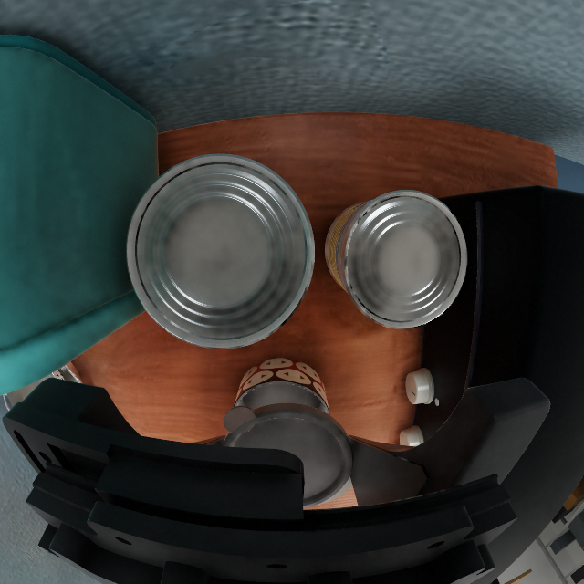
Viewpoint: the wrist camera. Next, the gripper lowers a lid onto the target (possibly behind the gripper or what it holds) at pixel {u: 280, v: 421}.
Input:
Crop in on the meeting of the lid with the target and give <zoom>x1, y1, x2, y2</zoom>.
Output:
<zoom>190, 330, 390, 530</zoom>
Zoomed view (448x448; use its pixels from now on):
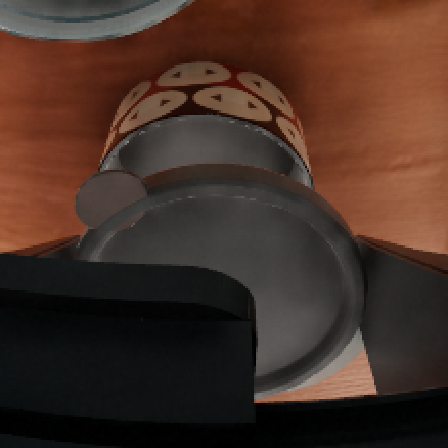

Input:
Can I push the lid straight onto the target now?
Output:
Not yet. Tilt the lid's rear end 9° to the far side, pivoting on its leading end. Shift the lid 4.2 mm left and 5.0 mm to the far side. Then push it straight on.

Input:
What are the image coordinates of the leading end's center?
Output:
x=218, y=284

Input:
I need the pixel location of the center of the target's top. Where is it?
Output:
x=203, y=205

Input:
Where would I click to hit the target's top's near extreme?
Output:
x=206, y=112

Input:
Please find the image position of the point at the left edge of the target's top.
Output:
x=93, y=198

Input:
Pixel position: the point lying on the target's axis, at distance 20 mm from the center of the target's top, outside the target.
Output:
x=201, y=252

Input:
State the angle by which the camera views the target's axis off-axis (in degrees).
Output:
39°

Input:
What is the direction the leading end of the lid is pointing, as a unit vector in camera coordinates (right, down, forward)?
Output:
[0.00, -0.06, 1.00]

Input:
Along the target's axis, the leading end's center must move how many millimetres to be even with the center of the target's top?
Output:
36.5 mm

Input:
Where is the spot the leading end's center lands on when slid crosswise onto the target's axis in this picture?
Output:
x=199, y=297
